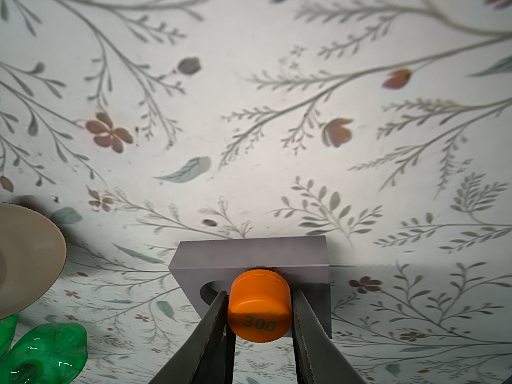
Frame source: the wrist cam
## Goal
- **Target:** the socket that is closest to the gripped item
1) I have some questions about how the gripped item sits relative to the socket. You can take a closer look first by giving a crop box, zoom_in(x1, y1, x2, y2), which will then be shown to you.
zoom_in(170, 140, 390, 360)
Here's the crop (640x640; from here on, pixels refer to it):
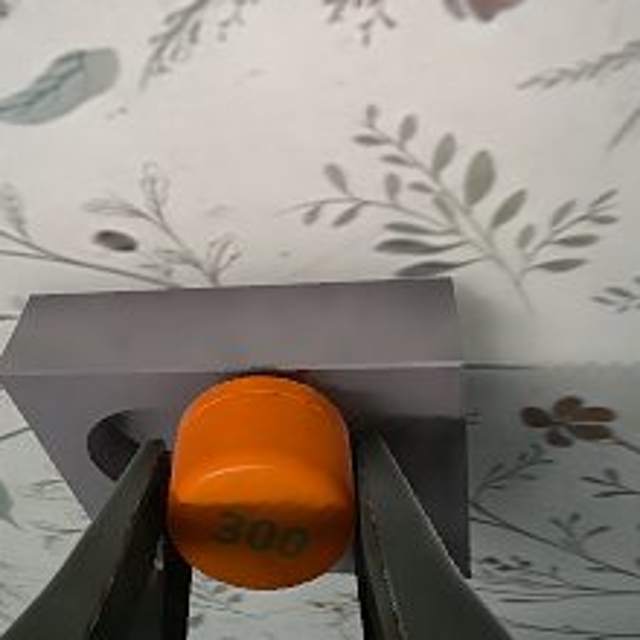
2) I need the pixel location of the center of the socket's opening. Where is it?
[173, 460]
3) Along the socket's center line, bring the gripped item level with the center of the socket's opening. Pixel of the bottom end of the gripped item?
[266, 411]
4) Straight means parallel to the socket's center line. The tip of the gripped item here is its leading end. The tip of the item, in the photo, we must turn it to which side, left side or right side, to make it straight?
right
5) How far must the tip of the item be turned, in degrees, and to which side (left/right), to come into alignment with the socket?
3 degrees, right
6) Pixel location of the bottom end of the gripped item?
[262, 443]
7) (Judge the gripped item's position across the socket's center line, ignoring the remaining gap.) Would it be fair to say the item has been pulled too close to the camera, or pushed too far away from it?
pulled
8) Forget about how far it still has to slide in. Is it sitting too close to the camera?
Yes
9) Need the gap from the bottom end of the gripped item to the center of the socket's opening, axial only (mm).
6 mm
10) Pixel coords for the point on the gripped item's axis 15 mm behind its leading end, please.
[261, 517]
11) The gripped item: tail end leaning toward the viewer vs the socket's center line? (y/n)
yes
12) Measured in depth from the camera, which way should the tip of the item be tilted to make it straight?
Toward the camera
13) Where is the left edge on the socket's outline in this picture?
[86, 444]
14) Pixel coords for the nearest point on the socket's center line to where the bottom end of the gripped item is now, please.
[166, 491]
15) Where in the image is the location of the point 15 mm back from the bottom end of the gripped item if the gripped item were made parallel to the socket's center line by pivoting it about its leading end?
[253, 530]
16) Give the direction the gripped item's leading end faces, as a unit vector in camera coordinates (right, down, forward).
[0.03, -0.39, 0.92]
